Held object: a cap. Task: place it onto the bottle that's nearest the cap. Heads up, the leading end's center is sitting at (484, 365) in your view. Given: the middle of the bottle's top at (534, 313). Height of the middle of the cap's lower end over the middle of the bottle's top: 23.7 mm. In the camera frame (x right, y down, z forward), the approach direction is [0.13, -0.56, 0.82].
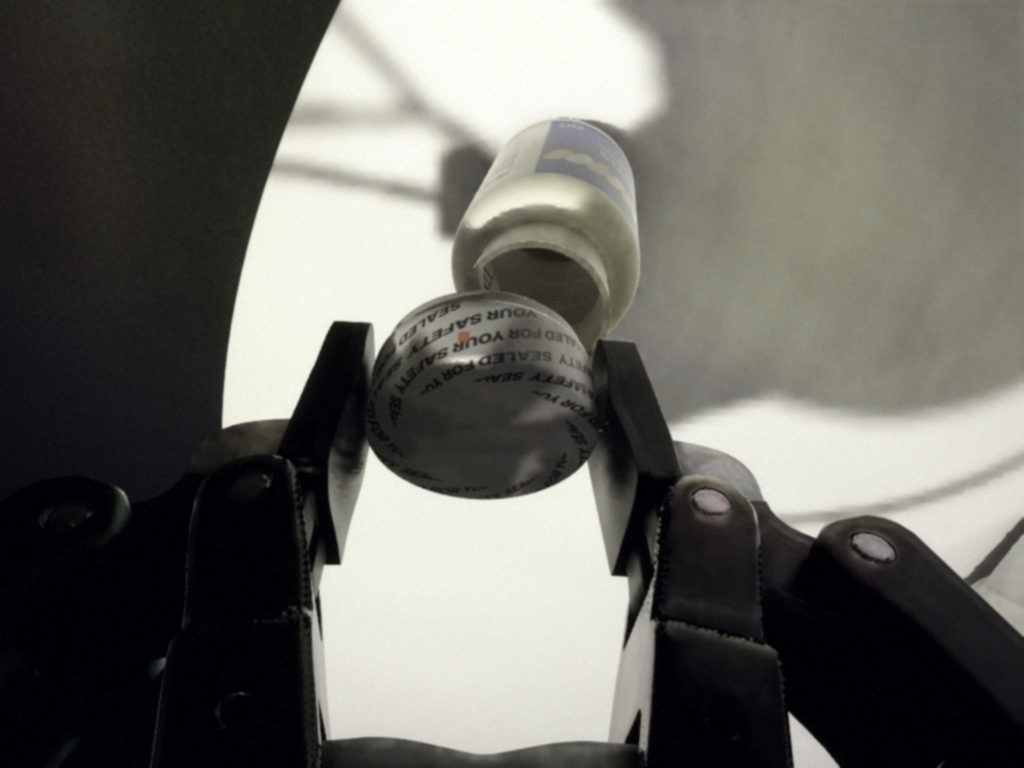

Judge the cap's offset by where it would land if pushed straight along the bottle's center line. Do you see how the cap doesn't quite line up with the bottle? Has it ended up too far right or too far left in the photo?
It's ended up too far left.

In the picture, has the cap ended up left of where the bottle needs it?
Yes

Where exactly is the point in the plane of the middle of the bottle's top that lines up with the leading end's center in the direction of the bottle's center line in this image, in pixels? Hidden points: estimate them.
(502, 306)

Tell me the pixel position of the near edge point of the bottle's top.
(553, 243)

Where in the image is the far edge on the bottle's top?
(517, 374)

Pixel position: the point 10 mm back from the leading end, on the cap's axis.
(483, 406)

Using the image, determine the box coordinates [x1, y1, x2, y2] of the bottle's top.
[459, 242, 611, 376]

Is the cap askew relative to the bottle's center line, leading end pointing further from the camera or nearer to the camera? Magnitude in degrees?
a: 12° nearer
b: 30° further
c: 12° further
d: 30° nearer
a

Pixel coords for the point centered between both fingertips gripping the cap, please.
(484, 368)

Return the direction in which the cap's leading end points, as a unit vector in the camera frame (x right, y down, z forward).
[0.00, -0.75, 0.66]

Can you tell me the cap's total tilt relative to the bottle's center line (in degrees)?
16°
